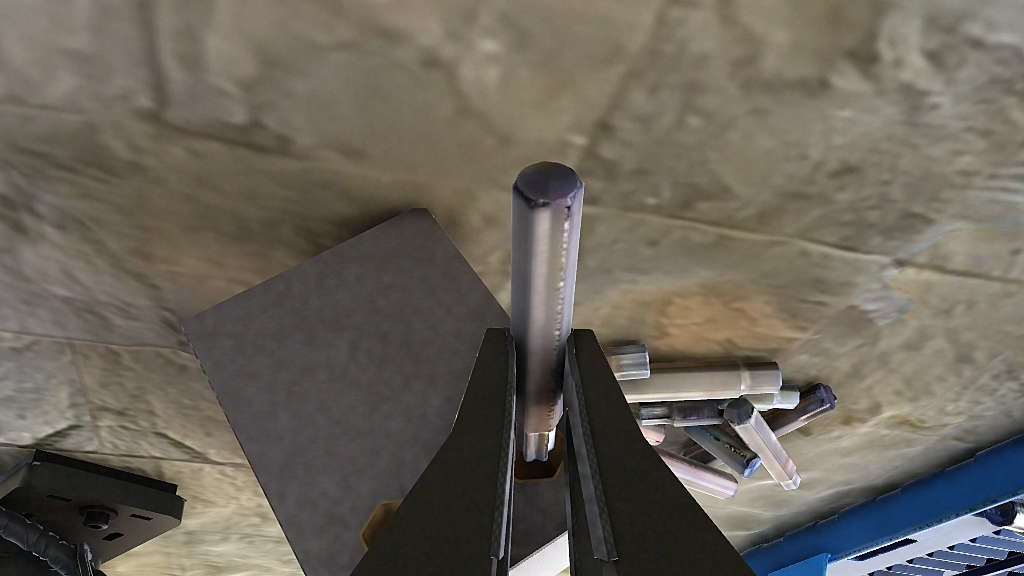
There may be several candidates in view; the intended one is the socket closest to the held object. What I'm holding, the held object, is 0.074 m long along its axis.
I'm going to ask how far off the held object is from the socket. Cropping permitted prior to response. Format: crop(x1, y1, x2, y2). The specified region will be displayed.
crop(440, 330, 610, 500)
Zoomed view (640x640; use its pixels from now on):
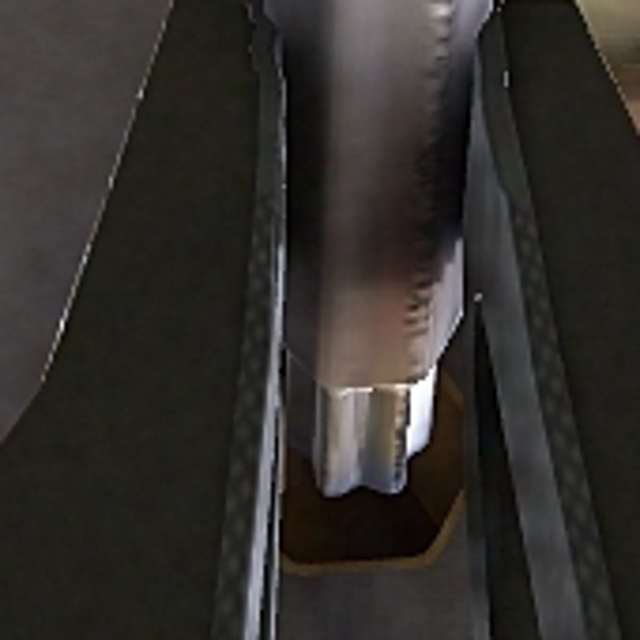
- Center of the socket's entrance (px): (352, 452)
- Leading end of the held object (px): (357, 444)
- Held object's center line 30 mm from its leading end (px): (373, 121)
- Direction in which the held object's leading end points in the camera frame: [-0.01, 0.68, 0.73]
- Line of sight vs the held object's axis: 32 degrees
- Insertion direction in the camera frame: [0.01, 0.56, 0.83]
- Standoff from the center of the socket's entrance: 1.4 mm
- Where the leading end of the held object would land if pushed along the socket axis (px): (356, 454)
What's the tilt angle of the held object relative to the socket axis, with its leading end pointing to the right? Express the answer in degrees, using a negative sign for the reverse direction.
-1
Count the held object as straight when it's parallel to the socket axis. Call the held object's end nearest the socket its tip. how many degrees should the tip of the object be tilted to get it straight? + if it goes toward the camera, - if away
-9°
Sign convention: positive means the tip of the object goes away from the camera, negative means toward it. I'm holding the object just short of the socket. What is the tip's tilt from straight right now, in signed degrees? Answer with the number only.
-9
